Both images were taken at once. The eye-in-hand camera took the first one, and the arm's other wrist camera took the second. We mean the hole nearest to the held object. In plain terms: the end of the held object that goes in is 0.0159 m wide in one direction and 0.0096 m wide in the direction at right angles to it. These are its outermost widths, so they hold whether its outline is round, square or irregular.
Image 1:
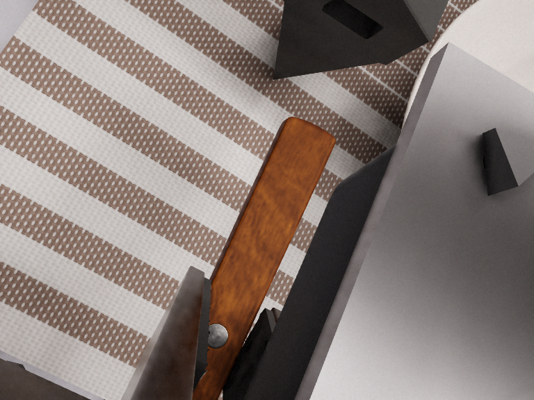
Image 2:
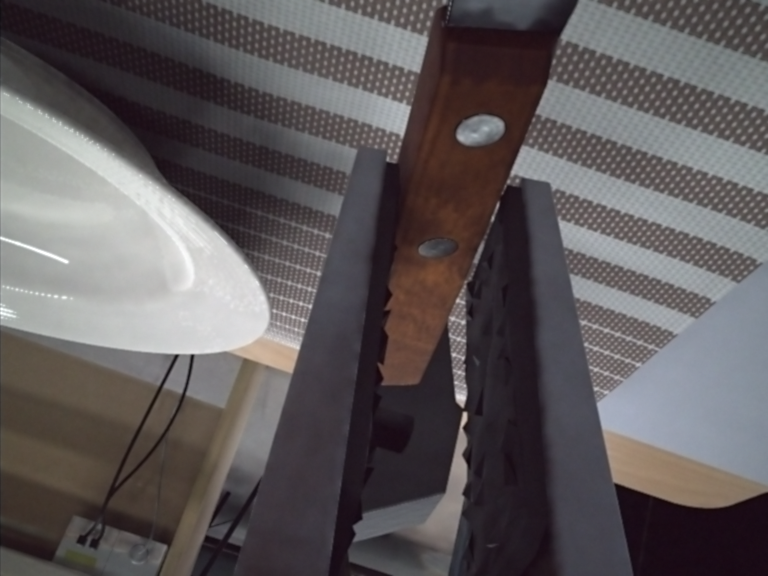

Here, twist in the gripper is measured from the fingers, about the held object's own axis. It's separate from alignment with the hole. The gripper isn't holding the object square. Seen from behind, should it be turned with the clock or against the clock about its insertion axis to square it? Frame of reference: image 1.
It should be turned with the clock.

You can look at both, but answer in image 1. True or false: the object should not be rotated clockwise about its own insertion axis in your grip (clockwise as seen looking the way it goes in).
False

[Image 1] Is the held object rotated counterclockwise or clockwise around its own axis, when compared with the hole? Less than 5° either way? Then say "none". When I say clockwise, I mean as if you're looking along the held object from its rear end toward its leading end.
Counterclockwise

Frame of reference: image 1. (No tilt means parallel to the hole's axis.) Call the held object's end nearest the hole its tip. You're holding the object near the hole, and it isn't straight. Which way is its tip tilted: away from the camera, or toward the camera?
away

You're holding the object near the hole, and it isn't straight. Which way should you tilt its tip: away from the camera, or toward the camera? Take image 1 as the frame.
toward

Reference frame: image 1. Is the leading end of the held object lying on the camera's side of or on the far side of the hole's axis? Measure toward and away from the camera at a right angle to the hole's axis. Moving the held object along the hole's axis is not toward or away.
Far side

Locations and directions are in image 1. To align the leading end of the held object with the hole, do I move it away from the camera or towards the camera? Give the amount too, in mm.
Towards, 1.6 mm

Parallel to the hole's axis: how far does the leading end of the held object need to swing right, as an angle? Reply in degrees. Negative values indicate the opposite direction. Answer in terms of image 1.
0
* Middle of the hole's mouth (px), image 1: [351, 18]
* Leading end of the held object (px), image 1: [309, 128]
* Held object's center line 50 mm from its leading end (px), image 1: [233, 295]
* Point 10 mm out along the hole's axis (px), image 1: [338, 47]
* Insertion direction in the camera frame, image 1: [0.41, -0.89, 0.20]
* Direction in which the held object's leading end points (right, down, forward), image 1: [0.41, -0.88, 0.25]
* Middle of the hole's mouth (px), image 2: [380, 427]
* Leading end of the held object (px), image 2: [387, 365]
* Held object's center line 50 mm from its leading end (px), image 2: [425, 254]
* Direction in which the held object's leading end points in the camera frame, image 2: [-0.12, 0.44, 0.89]
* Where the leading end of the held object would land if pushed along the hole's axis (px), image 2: [371, 420]
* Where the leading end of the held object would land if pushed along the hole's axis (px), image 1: [358, 24]

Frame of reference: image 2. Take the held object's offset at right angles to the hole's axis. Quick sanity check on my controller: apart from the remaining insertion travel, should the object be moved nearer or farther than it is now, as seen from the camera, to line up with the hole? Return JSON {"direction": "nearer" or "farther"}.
{"direction": "nearer"}

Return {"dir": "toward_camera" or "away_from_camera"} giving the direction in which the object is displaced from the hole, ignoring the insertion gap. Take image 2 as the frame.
{"dir": "away_from_camera"}
